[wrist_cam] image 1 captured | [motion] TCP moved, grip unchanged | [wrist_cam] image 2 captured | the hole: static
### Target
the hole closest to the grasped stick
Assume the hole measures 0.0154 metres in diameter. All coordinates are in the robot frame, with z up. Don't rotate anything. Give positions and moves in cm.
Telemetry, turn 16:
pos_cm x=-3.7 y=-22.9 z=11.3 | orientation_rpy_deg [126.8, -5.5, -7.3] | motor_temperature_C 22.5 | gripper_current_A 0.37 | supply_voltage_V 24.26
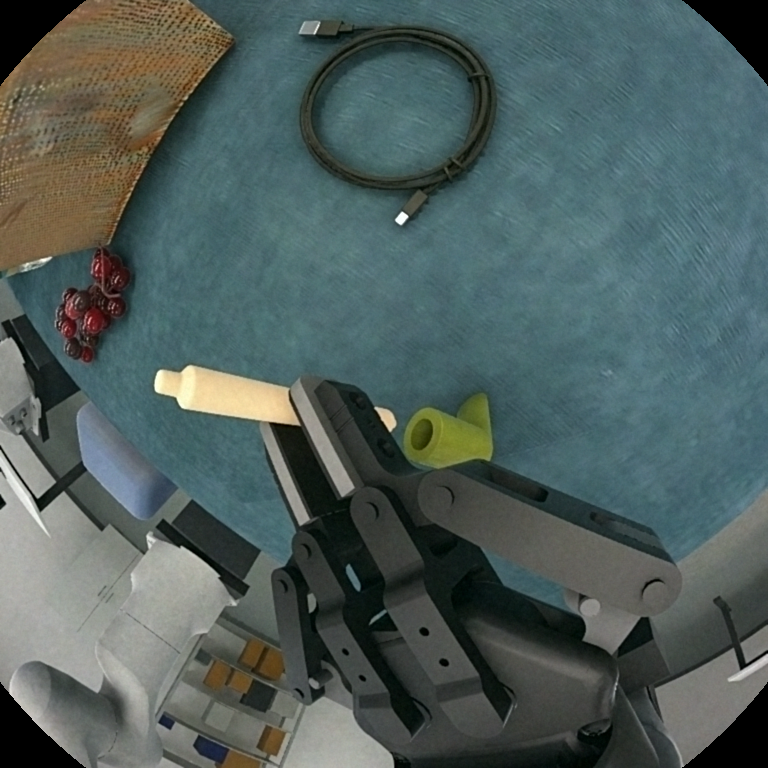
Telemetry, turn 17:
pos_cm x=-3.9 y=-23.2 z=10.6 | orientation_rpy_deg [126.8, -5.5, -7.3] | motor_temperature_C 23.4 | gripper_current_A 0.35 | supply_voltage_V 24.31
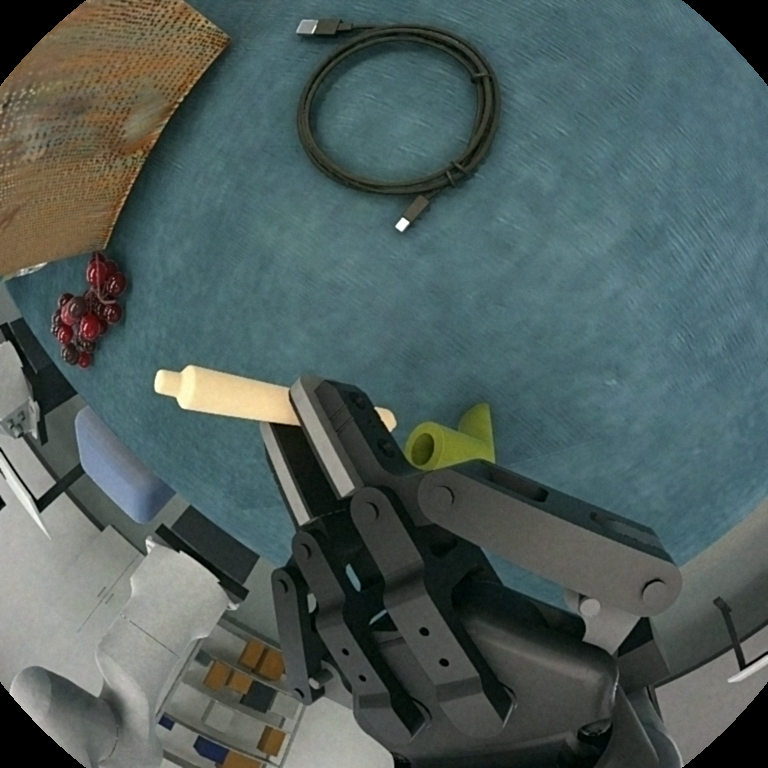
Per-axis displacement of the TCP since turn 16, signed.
x=-0.2 y=-0.3 z=-0.7

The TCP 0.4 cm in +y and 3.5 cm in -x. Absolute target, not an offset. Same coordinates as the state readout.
x=-7.4 y=-22.8 z=10.6

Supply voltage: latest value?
24.31 V
